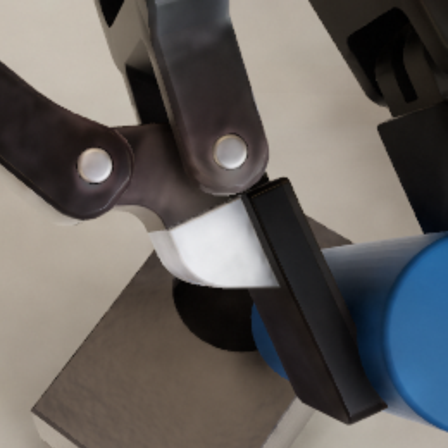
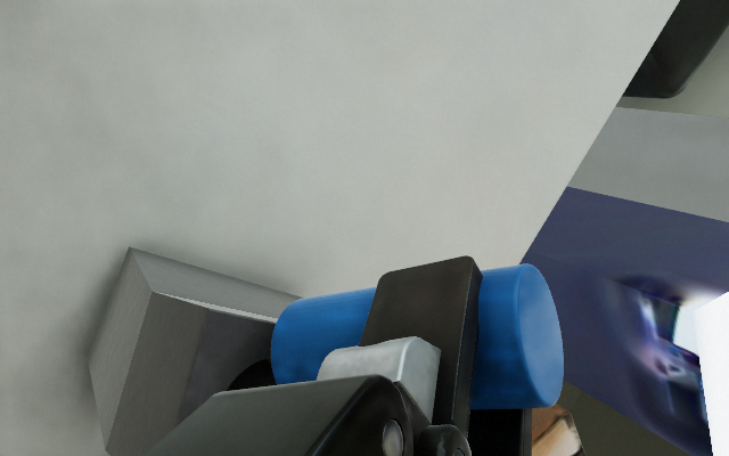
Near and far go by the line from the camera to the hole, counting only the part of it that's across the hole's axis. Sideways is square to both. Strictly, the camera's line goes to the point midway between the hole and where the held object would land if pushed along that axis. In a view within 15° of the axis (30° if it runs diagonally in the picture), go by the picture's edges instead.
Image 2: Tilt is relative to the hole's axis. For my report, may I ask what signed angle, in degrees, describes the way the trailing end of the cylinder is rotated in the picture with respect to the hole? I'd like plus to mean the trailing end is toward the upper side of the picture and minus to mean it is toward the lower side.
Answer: +19°
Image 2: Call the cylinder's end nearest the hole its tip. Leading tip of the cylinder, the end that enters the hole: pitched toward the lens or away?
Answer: Toward the lens
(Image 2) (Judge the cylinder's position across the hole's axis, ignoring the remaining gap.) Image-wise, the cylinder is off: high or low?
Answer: High
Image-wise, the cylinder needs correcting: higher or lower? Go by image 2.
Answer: Lower
